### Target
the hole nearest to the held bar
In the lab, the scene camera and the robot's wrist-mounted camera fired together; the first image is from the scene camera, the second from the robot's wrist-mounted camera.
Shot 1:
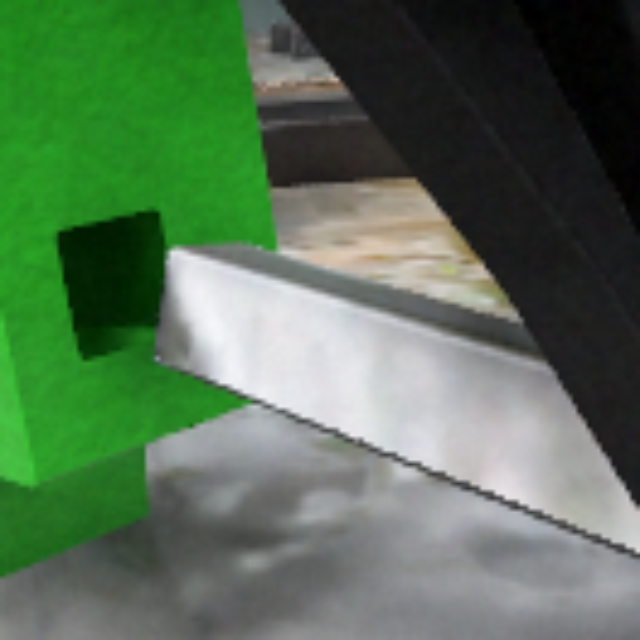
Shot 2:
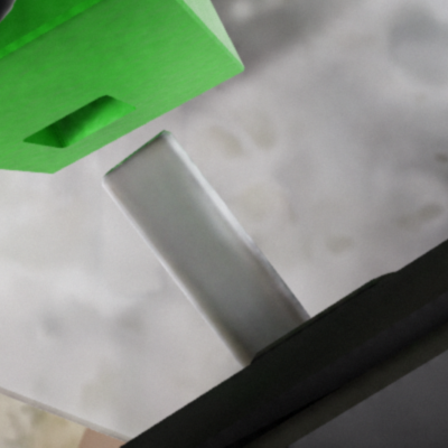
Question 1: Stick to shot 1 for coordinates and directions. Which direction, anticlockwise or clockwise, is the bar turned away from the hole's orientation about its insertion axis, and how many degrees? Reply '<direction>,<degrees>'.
clockwise,11

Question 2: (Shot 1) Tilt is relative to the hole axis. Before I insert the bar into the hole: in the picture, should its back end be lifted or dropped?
Lifted

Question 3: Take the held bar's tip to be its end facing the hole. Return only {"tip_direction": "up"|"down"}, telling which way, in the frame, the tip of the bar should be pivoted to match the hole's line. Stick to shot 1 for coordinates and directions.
{"tip_direction": "down"}

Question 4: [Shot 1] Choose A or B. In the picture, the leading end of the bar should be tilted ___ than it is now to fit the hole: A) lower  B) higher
A

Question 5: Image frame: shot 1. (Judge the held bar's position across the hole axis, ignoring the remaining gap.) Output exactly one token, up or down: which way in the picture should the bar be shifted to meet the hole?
up

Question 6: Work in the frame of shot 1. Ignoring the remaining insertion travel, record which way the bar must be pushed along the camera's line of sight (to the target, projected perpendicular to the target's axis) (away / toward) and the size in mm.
Toward, 6.1 mm

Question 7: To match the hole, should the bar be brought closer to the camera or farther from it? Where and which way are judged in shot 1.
Closer

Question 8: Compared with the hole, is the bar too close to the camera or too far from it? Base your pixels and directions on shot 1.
Too far

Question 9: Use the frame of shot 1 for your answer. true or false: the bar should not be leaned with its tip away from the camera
false
